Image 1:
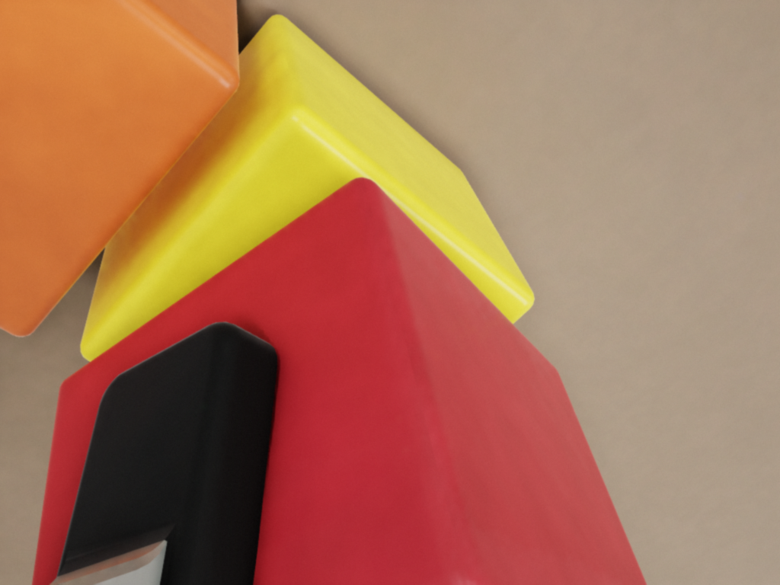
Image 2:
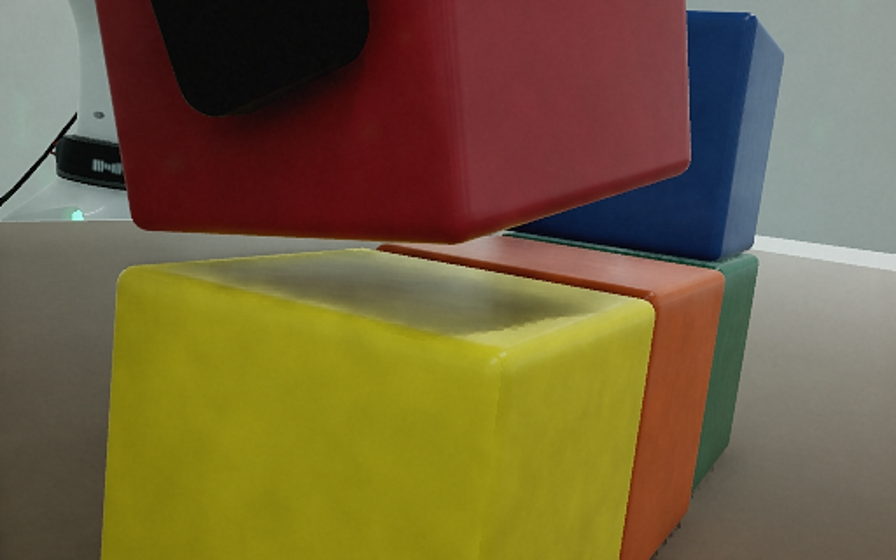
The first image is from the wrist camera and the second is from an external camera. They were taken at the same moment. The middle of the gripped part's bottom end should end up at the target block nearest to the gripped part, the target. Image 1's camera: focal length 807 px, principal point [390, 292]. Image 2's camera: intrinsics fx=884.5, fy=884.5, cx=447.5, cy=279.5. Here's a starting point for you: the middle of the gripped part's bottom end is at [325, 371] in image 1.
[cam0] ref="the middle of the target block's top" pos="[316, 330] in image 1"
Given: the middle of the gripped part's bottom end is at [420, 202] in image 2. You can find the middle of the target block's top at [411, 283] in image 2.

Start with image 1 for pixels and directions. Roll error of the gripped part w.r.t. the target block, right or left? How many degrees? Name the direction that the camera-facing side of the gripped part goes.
9 degrees right
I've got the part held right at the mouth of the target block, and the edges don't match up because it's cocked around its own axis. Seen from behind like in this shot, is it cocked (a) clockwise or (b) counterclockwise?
a
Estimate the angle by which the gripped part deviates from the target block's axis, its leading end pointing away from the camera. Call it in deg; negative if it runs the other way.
-12
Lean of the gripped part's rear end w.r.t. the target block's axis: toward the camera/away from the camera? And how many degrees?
12 degrees away
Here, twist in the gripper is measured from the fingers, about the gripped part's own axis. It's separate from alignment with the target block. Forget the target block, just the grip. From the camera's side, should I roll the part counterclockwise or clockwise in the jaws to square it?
counterclockwise
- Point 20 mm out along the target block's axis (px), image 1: [331, 419]
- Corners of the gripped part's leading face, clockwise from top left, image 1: [54, 378], [362, 163], [558, 366], [301, 507]
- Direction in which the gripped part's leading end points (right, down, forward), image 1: [-0.18, -0.70, 0.69]
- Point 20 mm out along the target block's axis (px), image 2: [428, 121]
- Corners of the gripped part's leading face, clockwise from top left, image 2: [127, 233], [400, 178], [695, 173], [459, 250]
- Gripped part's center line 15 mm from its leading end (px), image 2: [408, 77]
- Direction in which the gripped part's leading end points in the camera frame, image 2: [0.09, 0.97, 0.21]
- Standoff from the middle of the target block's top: 10 mm
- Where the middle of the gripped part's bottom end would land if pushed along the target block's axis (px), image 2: [412, 284]
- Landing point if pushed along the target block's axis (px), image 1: [318, 330]
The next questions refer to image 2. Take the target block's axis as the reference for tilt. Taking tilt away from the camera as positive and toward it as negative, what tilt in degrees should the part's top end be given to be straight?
+4°
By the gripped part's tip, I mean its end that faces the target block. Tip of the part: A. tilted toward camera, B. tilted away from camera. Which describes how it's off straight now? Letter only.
B
